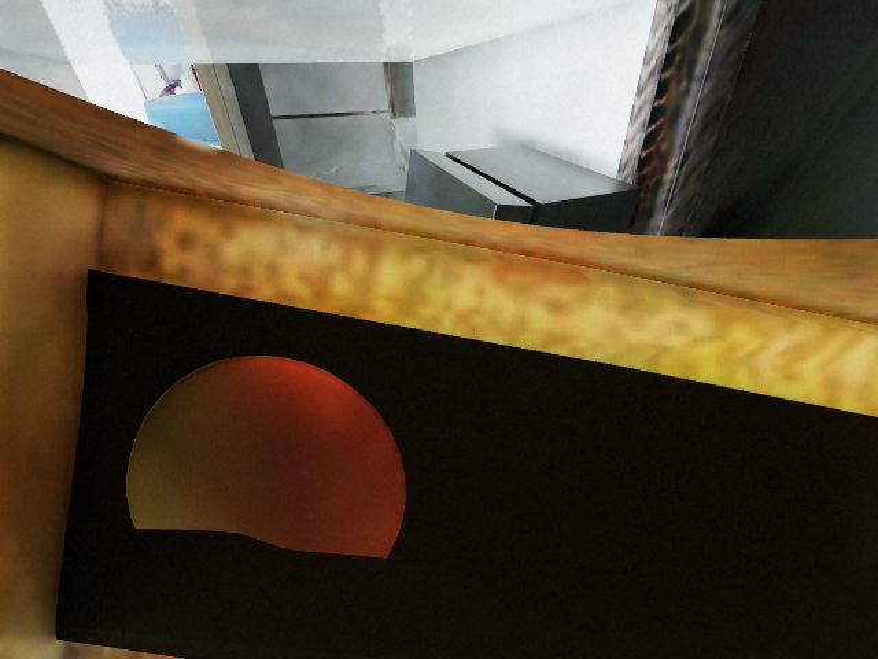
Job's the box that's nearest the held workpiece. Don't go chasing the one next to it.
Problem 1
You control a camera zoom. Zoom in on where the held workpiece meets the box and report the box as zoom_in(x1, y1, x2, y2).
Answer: zoom_in(270, 80, 670, 480)
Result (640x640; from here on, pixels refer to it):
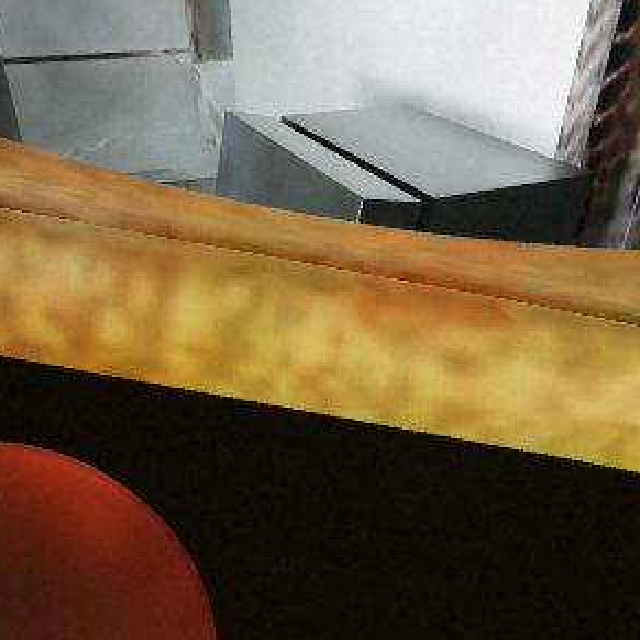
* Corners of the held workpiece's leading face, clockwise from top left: [269, 115], [423, 202], [332, 476], [232, 338]

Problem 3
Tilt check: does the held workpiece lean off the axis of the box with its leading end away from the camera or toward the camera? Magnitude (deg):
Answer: Away, 6°

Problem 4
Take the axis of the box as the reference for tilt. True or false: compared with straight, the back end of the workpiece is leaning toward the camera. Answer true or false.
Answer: true
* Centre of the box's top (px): [332, 286]

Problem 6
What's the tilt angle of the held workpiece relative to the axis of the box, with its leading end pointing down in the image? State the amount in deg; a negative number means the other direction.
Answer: +9

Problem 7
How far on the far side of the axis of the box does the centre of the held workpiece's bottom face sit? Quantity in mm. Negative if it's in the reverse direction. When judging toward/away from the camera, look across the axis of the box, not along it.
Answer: +1.0
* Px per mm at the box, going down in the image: 2.7
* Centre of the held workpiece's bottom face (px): [299, 290]

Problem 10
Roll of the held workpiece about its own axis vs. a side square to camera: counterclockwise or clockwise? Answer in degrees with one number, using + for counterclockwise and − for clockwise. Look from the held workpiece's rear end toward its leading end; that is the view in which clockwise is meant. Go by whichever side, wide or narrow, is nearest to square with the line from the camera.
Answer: -27
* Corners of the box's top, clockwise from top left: [280, 113], [437, 197], [386, 465], [277, 333]

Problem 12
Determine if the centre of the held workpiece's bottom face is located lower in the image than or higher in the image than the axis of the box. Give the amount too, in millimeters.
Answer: Higher, 1.1 mm
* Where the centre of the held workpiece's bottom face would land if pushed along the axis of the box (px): [330, 284]
